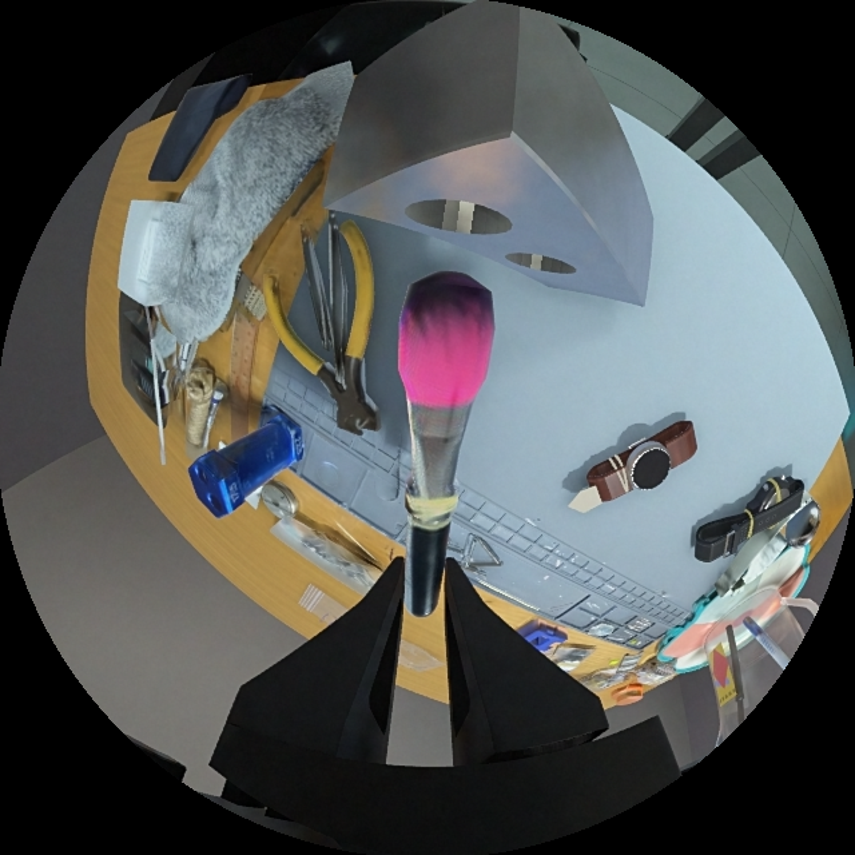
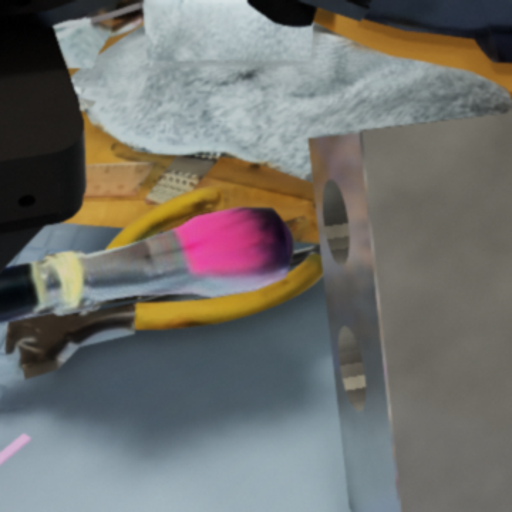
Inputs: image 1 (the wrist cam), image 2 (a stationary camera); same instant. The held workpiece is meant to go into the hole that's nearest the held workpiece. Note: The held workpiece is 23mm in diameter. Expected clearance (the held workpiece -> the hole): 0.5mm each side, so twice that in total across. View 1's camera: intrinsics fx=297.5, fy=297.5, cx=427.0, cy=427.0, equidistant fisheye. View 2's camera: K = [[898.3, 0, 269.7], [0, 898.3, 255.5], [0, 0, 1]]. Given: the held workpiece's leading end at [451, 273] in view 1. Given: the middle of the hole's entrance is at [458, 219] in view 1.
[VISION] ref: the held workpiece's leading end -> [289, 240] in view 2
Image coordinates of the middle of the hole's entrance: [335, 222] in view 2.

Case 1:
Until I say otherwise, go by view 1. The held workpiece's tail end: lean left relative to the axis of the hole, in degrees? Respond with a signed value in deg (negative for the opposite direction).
-4
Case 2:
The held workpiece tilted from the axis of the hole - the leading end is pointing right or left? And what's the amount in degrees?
left, 4 degrees
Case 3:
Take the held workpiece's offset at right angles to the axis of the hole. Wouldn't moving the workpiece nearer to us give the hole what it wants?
Yes
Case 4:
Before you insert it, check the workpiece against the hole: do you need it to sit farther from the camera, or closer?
Closer
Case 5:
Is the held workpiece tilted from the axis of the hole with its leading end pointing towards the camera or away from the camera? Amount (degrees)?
away, 1 degree
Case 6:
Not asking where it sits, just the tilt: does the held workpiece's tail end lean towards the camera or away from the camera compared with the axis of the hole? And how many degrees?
towards, 1 degree
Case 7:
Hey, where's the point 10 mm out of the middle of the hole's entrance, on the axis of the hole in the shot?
[452, 259]
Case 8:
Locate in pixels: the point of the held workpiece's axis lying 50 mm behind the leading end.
[434, 462]
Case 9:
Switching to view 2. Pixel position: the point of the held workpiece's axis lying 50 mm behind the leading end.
[108, 274]
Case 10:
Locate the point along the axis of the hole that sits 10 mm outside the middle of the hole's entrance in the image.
[300, 227]
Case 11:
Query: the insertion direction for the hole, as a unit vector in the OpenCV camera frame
[0.97, -0.14, 0.20]
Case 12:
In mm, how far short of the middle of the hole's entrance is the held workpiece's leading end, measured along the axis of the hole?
12.7 mm
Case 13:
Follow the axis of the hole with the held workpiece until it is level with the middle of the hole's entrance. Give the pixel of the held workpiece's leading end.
[333, 234]
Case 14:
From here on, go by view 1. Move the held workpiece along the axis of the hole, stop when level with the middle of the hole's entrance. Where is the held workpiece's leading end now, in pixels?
[458, 224]
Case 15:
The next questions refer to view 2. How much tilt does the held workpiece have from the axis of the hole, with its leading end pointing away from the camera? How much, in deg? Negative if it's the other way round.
+3
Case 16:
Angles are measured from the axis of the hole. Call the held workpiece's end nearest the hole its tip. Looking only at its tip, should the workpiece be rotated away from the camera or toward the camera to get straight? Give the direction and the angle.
Toward the camera, 3°
